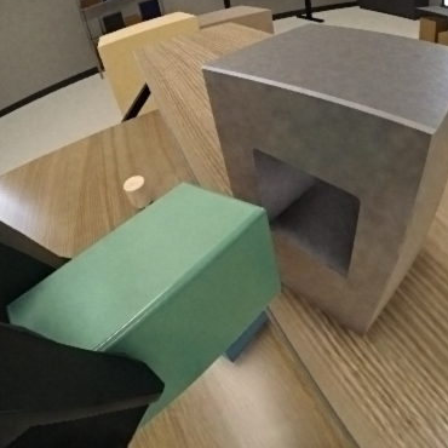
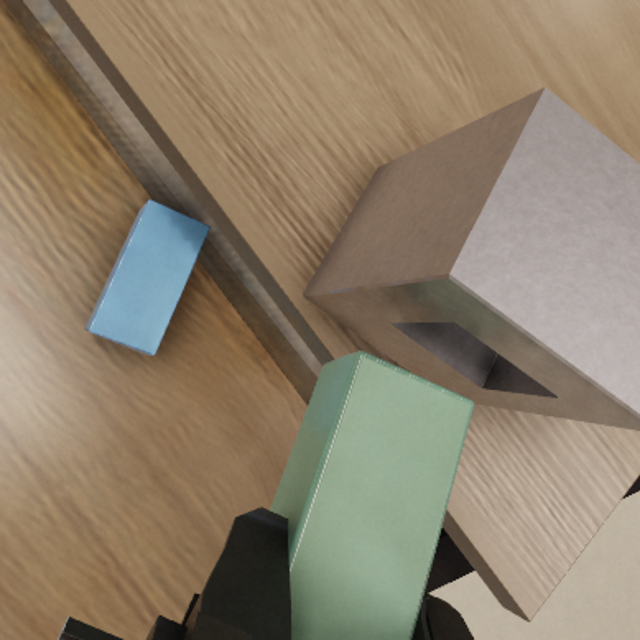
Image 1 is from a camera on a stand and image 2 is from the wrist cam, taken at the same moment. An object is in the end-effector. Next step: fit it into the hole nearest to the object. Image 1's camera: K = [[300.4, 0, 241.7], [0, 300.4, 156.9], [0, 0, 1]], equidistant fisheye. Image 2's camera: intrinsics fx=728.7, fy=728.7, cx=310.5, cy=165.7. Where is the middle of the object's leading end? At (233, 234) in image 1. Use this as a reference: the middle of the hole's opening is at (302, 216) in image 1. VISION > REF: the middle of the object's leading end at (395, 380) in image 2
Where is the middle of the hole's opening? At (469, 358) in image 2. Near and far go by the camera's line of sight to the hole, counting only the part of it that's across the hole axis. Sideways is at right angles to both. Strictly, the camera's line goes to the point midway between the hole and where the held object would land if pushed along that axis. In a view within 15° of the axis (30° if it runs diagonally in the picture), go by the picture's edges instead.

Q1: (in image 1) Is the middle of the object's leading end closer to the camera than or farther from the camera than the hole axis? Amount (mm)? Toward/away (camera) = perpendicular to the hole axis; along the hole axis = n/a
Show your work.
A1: Image 1: leading end at (233, 234), hole at (302, 216)
Image 2: leading end at (395, 380), hole at (469, 358)
Let g be the gap along the axis, d the offset away from image 1's camera, and s the offset downward in image 1
s ≈ -8.7 mm
In image 1 it looks 17.4 mm out along the axis: 0.86 g + 0.5 d + 0.03 s = 17.4
In image 2 it looks -13.4 mm across the axis (right is positive): -0.89 d + 0.46 s = -13.4
Solving: g = 14.4 mm, d = 10.6 mm
Final answer: 10.6 mm farther
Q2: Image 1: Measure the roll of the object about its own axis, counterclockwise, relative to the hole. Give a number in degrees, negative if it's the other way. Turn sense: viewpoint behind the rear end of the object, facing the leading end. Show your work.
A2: Across its leading end, its midline runs from (198, 218) to (276, 252)
Matched to the hole, that would run from (197, 213) to (277, 258)
So it's rolled about 8° counterclockwise
Final answer: 8
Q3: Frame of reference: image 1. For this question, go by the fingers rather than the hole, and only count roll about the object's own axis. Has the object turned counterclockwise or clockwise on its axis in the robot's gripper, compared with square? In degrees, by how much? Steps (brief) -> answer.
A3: Across its leading end, its midline runs from (198, 218) to (276, 252)
Square in the fingers, that would run from (198, 218) to (276, 252)
So it's rolled about 0°
Final answer: 0 degrees
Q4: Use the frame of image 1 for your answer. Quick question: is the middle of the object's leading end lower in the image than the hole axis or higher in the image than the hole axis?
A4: Higher
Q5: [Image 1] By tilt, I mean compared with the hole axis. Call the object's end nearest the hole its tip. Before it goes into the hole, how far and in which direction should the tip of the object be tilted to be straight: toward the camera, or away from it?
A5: 9° toward the camera
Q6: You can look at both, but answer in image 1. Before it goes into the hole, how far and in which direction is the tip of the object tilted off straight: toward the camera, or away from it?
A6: 9° away from the camera
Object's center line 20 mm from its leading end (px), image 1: (181, 280)
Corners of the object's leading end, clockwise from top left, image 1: (184, 178), (267, 206), (283, 288), (211, 252)
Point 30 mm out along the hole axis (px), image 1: (217, 291)
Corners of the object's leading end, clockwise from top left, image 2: (323, 362), (360, 347), (477, 400), (424, 407)
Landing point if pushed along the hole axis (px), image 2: (421, 329)
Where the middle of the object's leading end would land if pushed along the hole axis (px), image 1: (268, 205)
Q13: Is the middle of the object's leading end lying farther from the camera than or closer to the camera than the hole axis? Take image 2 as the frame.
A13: Closer
